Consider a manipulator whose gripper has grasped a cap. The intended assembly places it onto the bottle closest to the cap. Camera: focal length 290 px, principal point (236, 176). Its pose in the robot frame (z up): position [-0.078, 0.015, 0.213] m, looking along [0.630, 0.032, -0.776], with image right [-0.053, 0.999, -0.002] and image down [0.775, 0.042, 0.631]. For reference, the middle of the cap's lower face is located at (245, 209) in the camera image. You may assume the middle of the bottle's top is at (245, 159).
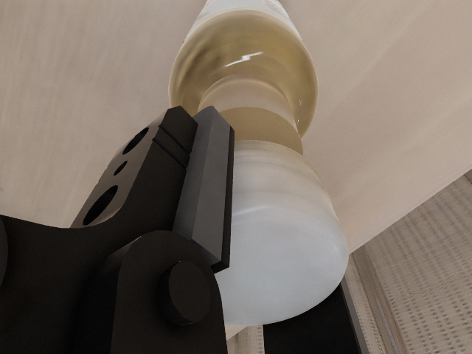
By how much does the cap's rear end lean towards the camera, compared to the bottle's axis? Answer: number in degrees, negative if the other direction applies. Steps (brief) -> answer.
If it were straight, the cap would be seen about 46° from end-on
It's seen about 42° from end-on
Its rear end leans 46 - 42 = 4° closer to the camera, so its leading end points farther from the camera
Answer: 4
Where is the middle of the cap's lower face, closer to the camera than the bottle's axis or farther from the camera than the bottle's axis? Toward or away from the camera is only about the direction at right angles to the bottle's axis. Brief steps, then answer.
Leading end at (245, 209), bottle at (245, 159)
Gap along the axis ≈ 20.0 mm
Pushed straight on, it lands at (244, 164)
Its miss has a component of 4.5 px farther from the camera
Scale that way ≈ 2.6 px/mm
Offset = 4.5 / 2.6 = 1.7 mm
Answer: farther
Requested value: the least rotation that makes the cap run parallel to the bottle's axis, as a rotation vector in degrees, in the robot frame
[3, 4, 0]
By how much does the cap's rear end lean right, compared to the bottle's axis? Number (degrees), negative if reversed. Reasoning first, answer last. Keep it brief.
Leading end at (245, 209)
20 mm back along its center line: (254, 275)
If it were straight, that would be at (248, 279)
The difference has a component of 6.1 px right
At about 4.89 px/mm, that's 6.1 / 4.89 = 1.2 mm
Its rear end leans asin(1.2 / 20) = 3° that way, so its leading end points left
Answer: 3
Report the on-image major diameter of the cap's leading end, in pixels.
160 px
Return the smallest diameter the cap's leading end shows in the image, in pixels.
121 px
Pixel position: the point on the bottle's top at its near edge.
(243, 106)
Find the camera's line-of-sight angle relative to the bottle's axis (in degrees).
36°
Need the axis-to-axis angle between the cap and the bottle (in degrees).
5°
